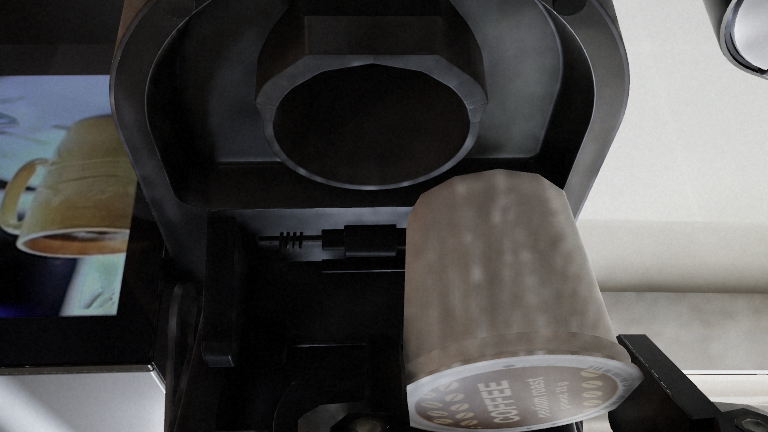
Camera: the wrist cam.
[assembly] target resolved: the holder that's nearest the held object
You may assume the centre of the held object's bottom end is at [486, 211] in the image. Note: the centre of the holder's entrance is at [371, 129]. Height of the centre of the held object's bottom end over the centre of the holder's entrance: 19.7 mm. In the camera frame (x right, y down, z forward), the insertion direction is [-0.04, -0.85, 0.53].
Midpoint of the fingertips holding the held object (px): [500, 373]
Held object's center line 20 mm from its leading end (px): [498, 290]
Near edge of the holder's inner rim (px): [359, 62]
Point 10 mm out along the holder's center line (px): [373, 164]
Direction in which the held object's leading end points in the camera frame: [-0.07, -0.86, 0.50]
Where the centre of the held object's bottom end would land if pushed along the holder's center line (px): [477, 143]
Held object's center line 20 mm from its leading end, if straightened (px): [496, 289]

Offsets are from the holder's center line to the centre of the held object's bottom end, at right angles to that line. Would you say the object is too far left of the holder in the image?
No

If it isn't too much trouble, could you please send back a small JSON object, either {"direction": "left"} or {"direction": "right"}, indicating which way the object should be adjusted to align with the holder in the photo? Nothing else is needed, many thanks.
{"direction": "left"}

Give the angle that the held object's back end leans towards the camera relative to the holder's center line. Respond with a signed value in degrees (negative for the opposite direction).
-2

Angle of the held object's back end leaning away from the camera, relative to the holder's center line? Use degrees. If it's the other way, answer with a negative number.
2

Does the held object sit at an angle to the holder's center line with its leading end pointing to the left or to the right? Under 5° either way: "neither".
neither

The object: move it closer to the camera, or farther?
Closer

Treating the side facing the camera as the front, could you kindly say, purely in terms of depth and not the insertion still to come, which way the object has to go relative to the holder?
Toward the front
